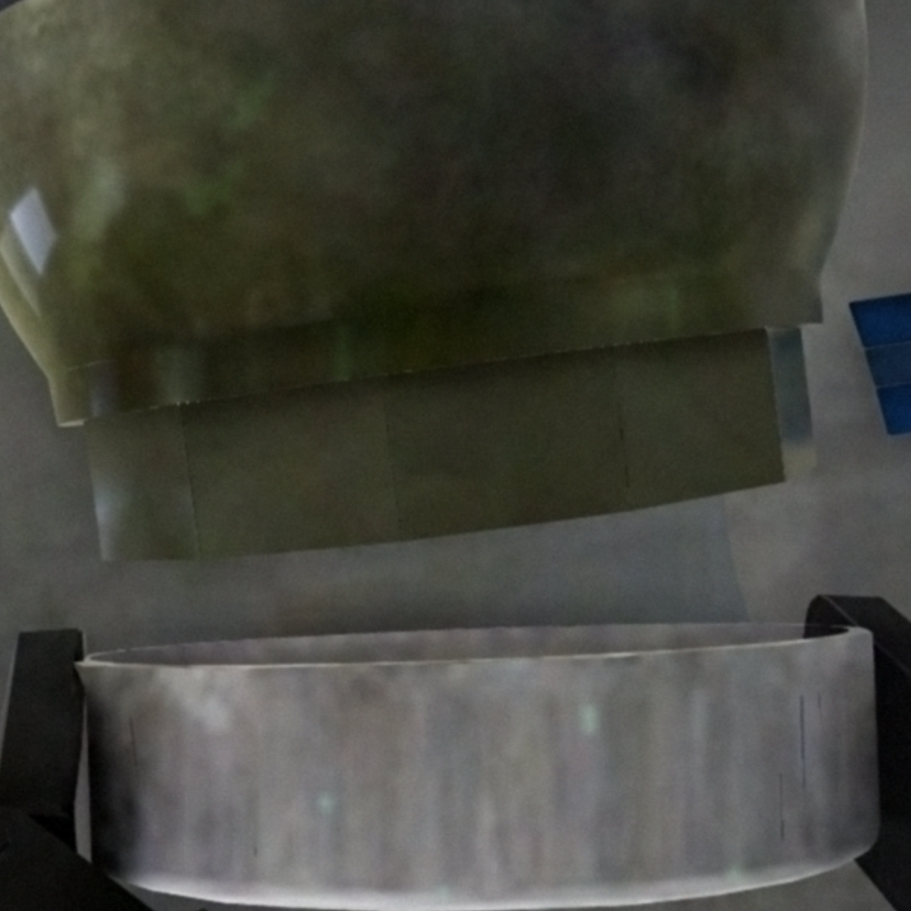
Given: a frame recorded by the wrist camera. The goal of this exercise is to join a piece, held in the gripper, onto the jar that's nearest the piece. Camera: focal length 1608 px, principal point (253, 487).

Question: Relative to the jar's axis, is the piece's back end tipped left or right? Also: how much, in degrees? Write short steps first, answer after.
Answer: Leading end at (458, 640)
10 mm back along its center line: (463, 743)
If it were straight, that would be at (471, 741)
The difference has a component of 7.9 px left
At about 10.35 px/mm, that's 7.9 / 10.35 = 0.8 mm
Its back end leans asin(0.8 / 10) = 5° that way, so its leading end points right
Answer: 5° left
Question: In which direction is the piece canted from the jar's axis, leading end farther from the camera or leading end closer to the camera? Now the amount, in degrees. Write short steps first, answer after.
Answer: Leading end at (458, 640)
10 mm back along its center line: (463, 743)
If it were straight, that would be at (471, 741)
The difference has a component of 2.6 px closer to the camera
At about 2.22 px/mm, that's 2.6 / 2.22 = 1.2 mm
Its back end leans asin(1.2 / 10) = 7° that way, so its leading end points farther from the camera
Answer: 7° farther
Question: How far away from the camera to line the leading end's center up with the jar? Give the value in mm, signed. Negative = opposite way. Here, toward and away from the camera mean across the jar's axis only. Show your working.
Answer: Leading end at (458, 640), jar at (446, 511)
Gap along the axis ≈ 12.6 mm
Pushed straight on, it lands at (442, 512)
Its miss has a component of 0.4 px closer to the camera
Scale that way ≈ 0.75 px/mm
Offset = 0.4 / 0.75 = 0.5 mm
Answer: 0.5
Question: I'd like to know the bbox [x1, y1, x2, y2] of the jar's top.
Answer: [103, 465, 812, 566]
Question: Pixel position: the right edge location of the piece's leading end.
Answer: (860, 625)
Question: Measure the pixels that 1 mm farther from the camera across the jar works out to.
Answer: 0.7
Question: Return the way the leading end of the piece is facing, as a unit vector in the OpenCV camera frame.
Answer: [-0.04, -1.00, 0.06]
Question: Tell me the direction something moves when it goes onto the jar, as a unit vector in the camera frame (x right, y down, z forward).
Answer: [-0.13, -0.99, -0.04]
